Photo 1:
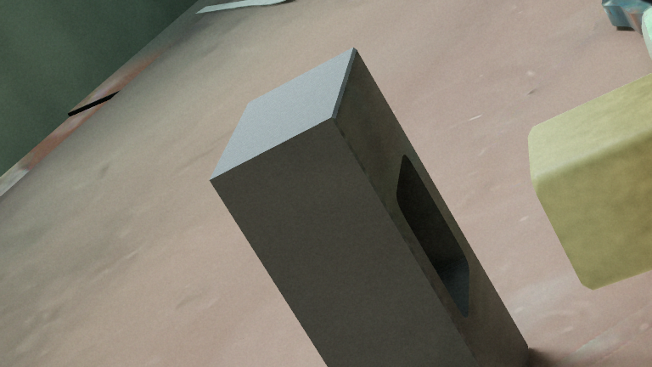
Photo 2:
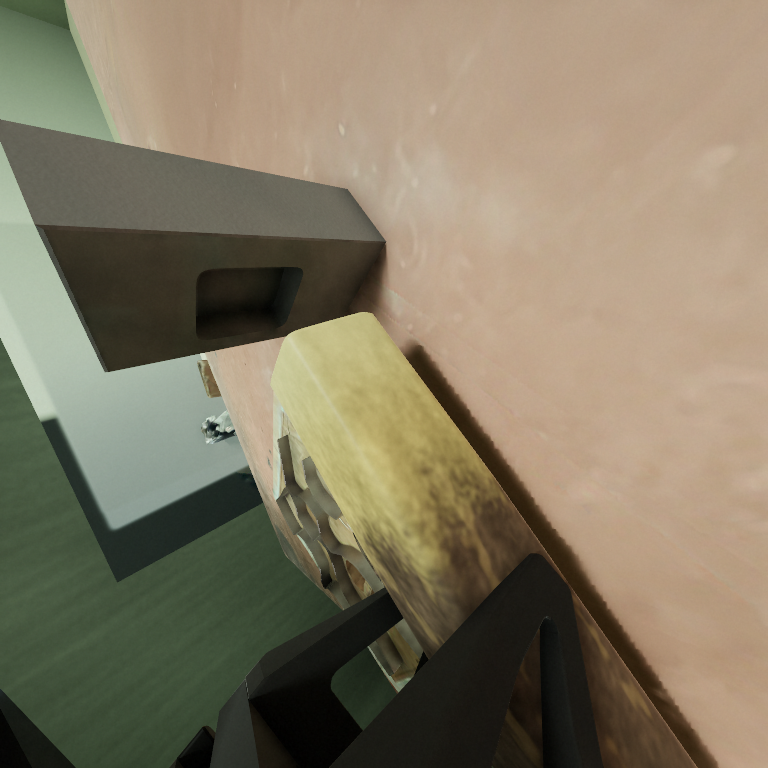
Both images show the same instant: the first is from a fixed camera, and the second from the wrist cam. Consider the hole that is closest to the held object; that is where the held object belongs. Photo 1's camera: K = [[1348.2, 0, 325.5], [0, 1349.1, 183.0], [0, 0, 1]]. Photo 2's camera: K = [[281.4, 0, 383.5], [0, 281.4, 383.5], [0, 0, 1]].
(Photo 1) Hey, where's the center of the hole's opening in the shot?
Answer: (434, 234)

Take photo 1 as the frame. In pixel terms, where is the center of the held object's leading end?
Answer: (553, 210)

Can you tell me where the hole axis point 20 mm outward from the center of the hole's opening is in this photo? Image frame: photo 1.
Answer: (501, 202)

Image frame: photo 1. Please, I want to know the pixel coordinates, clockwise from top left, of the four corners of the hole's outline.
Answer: (403, 148), (469, 262), (468, 325), (394, 201)

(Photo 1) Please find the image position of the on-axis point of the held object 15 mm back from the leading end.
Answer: (606, 189)

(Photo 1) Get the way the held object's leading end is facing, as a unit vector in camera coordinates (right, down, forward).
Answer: [-0.88, 0.38, 0.29]

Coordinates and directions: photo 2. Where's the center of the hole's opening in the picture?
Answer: (250, 304)

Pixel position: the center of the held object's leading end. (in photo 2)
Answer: (317, 345)

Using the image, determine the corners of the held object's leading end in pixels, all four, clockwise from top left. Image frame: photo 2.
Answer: (282, 331), (371, 306), (340, 354), (267, 382)

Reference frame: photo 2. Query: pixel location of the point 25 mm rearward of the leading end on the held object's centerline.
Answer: (352, 399)

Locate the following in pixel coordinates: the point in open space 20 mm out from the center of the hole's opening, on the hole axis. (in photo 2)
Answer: (273, 344)

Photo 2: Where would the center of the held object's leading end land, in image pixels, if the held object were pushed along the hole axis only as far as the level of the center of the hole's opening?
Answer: (282, 287)

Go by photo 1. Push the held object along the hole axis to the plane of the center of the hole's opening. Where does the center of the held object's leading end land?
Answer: (455, 256)

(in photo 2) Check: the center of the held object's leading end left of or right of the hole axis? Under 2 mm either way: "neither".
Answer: right

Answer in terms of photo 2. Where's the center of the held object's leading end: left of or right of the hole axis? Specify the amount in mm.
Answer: 14.3 mm right

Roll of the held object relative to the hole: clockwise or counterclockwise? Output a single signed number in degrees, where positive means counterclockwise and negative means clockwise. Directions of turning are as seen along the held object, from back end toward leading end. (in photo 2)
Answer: 4

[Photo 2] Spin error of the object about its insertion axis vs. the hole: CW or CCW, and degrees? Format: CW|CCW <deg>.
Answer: CCW 4

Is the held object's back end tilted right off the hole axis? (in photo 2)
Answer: yes

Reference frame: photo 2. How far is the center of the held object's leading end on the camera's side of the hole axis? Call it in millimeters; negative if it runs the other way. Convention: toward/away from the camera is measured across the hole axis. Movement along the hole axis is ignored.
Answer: 1.2

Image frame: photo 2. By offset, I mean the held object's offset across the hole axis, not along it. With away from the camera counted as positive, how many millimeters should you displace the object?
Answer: 1.2 mm

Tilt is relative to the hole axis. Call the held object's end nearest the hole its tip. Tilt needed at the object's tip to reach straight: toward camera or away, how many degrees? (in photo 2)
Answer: Away, 3°

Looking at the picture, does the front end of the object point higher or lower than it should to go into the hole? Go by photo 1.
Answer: higher

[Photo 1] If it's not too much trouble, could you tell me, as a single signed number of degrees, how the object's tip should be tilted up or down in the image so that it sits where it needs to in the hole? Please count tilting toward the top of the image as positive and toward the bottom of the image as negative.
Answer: -3°

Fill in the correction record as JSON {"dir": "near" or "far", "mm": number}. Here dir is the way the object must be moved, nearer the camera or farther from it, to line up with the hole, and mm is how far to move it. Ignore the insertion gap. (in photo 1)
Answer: {"dir": "near", "mm": 12.0}

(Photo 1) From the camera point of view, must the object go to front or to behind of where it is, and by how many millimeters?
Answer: To front, 12.0 mm
